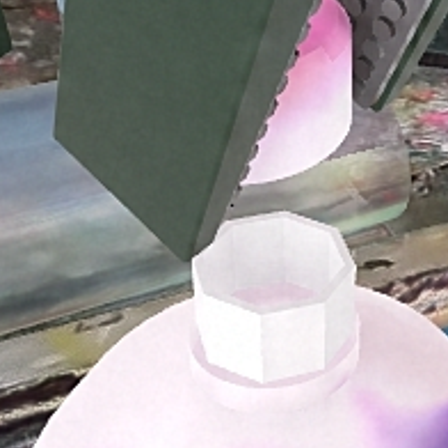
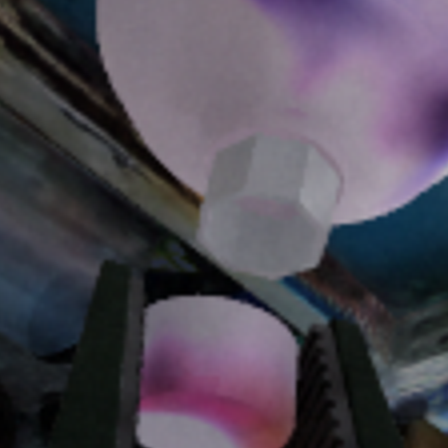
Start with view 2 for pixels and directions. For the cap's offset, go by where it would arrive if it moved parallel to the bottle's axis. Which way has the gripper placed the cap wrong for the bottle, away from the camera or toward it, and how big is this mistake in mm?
Away from the camera, 6 mm.

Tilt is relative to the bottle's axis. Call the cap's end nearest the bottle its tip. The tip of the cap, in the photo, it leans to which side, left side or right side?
left

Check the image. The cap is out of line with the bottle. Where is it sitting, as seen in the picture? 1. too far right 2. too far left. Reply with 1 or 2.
2
